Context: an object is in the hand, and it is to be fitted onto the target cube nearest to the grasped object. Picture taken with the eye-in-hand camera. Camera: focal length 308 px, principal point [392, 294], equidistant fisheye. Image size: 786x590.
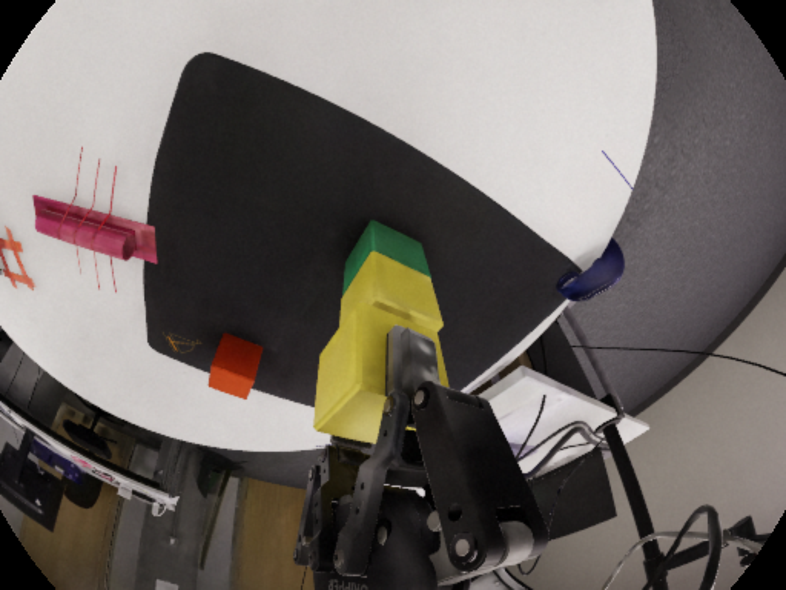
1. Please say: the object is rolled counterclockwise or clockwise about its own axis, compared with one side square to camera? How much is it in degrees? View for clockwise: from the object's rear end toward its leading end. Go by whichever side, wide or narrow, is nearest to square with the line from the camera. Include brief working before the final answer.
Across its leading end, its midline runs from [337, 328] to [412, 355]
Square to the camera, that would run from [334, 344] to [420, 341]
So it's rolled about 32° clockwise
Final answer: clockwise, 32°

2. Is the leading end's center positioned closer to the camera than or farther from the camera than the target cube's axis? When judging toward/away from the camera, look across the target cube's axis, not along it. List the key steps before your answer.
Leading end at [377, 343], target cube at [390, 338]
Gap along the axis ≈ 12.3 mm
Pushed straight on, it lands at [376, 327]
Its miss has a component of 12.2 px closer to the camera
Scale that way ≈ 1.13 px/mm
Offset = 12.2 / 1.13 = 10.8 mm
Final answer: closer

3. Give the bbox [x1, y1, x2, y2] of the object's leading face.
[320, 298, 438, 376]

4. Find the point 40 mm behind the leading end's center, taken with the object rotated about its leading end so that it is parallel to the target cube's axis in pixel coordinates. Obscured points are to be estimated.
[380, 405]

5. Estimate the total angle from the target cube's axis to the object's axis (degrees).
0°
